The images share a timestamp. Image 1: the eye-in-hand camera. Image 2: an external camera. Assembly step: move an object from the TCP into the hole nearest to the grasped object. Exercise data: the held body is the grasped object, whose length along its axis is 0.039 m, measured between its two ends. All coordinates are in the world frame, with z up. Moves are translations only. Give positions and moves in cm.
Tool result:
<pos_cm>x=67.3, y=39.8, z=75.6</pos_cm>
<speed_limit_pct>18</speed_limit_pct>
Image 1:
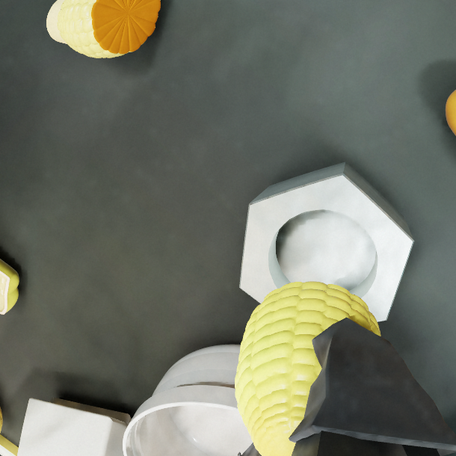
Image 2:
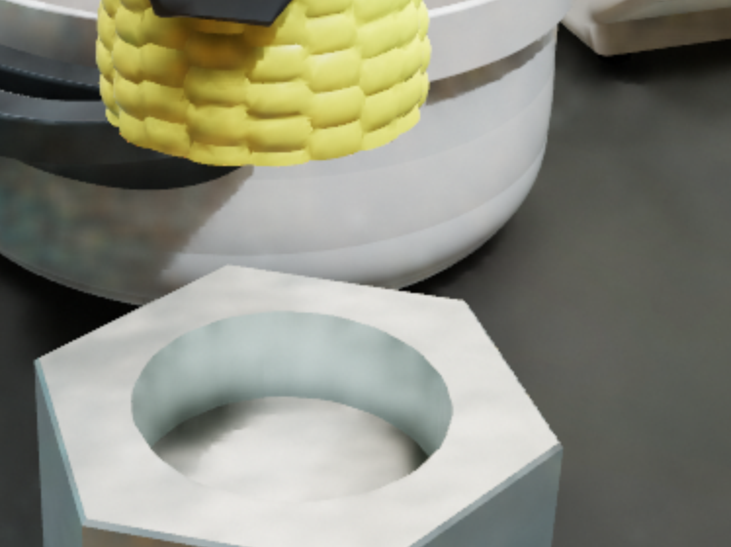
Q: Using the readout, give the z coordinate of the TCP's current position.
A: 75.6
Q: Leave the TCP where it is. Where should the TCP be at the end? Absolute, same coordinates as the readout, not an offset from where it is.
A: x=67.3, y=39.8, z=75.6
